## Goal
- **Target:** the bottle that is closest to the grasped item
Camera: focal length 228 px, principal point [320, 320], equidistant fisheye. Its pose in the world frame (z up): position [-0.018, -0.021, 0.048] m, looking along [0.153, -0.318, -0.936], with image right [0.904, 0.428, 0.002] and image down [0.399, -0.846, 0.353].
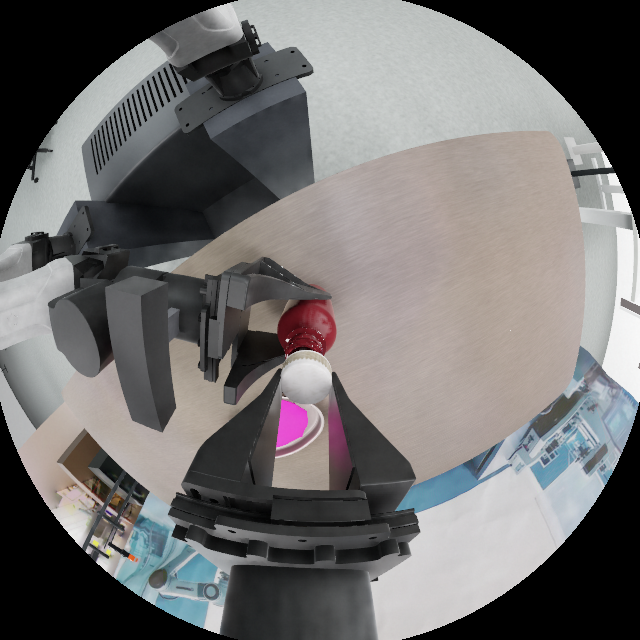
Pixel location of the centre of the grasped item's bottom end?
[306, 371]
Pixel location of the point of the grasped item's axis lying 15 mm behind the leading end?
[305, 385]
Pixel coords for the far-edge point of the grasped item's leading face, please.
[304, 391]
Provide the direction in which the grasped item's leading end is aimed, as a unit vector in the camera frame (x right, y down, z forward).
[0.00, -0.33, 0.94]
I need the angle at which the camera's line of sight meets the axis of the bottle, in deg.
31 deg
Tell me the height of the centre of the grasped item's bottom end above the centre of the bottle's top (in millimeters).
20.3 mm
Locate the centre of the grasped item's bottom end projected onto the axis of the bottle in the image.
[301, 376]
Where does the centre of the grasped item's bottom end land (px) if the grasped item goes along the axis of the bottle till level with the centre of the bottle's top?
[308, 355]
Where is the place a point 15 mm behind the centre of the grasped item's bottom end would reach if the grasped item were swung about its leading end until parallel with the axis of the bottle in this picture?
[305, 386]
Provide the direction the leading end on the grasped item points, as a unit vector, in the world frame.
[0.01, -0.02, -1.00]
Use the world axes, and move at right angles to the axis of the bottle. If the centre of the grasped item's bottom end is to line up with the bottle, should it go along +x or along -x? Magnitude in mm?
-x, 1.6 mm
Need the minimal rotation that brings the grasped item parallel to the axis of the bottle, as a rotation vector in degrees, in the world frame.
[1, 1, 0]
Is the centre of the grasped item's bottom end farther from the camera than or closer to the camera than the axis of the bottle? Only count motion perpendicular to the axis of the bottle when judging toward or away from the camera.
Closer
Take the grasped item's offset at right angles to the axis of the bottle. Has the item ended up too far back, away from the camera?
No
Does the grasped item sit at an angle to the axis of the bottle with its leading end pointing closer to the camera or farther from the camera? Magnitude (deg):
Farther, 1 deg
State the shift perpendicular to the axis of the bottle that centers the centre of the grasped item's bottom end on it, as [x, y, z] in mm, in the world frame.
[-1.6, -5.2, 0.0]
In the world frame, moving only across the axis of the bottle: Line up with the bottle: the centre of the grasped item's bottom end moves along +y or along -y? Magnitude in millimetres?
-y, 5.2 mm
